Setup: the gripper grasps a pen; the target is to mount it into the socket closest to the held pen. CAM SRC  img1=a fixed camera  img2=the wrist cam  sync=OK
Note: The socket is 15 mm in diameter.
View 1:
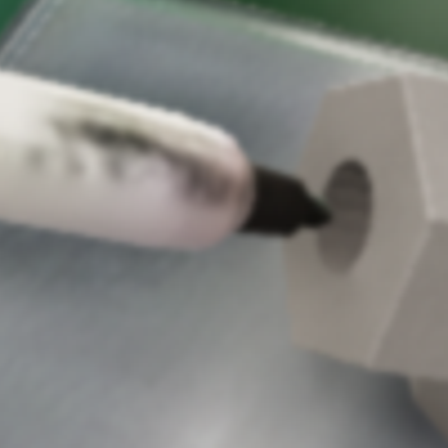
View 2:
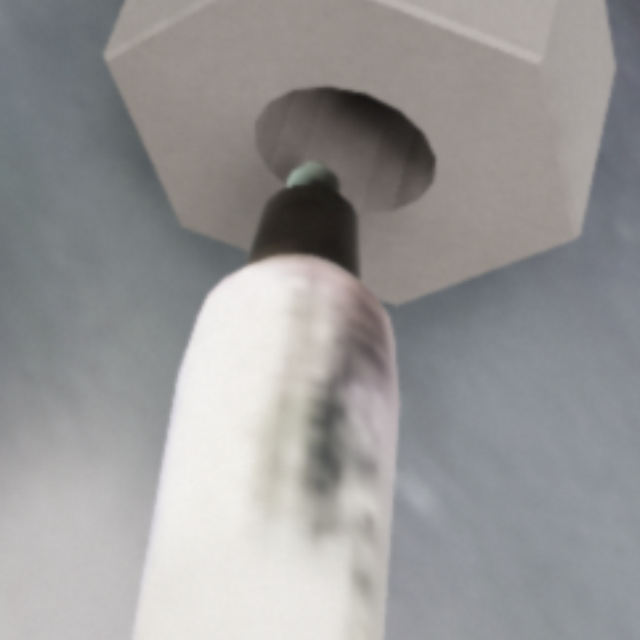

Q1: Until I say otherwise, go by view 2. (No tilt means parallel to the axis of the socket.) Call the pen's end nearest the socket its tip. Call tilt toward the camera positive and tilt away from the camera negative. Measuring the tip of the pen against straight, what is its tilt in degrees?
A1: -12°
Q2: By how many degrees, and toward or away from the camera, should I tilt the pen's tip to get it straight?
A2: 12 degrees, toward the camera.
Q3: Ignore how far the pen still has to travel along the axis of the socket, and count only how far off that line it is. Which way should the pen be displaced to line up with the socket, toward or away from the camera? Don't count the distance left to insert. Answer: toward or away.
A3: toward
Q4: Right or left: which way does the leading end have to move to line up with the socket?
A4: Right
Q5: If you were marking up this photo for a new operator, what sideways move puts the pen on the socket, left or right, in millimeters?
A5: Right, 2 mm
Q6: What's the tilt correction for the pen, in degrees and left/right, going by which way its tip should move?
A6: 7° right
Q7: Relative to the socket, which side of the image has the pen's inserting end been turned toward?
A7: Left
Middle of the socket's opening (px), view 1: (343, 216)
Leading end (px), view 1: (328, 215)
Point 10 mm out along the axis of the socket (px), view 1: (271, 204)
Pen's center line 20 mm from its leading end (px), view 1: (201, 188)
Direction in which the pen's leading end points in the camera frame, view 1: [0.88, 0.20, 0.44]
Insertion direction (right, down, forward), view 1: [0.96, 0.17, 0.22]
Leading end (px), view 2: (315, 169)
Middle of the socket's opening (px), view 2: (344, 152)
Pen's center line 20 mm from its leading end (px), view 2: (295, 340)
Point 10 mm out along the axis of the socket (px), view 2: (316, 247)
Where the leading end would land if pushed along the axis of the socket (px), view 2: (317, 164)
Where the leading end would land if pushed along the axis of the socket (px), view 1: (332, 216)
